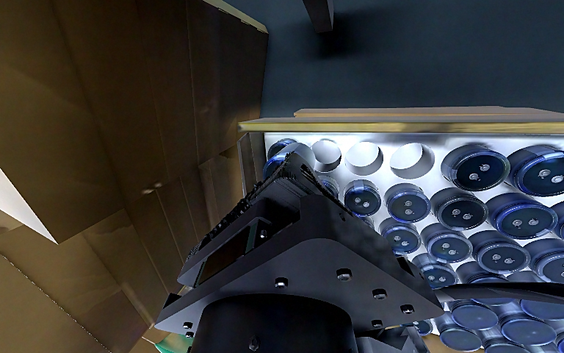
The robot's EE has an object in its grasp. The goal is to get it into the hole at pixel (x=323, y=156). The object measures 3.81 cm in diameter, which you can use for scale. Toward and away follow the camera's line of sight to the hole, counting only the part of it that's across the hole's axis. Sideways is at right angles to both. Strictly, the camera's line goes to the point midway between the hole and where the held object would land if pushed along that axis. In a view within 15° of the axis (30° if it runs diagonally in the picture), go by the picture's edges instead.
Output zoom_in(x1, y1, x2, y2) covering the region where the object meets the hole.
zoom_in(250, 110, 360, 220)
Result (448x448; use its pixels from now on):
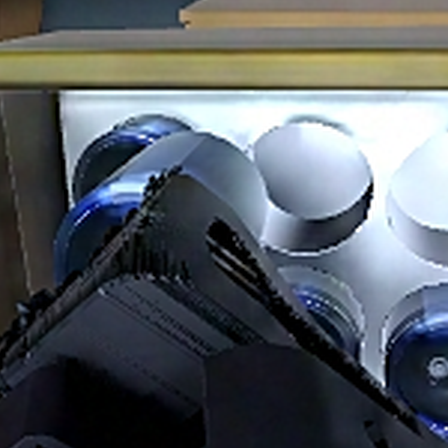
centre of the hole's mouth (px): (302, 190)
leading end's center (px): (194, 203)
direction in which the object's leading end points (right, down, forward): [0.30, -0.37, 0.88]
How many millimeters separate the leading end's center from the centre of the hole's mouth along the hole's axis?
Can't tell exactly from this far: about 15 to 38 mm. A closer look would help.
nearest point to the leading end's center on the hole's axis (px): (288, 226)
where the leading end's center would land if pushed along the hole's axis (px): (220, 171)
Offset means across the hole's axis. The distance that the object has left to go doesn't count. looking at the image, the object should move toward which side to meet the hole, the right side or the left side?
the right side
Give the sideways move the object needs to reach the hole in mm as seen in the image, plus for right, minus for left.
+23.6 mm
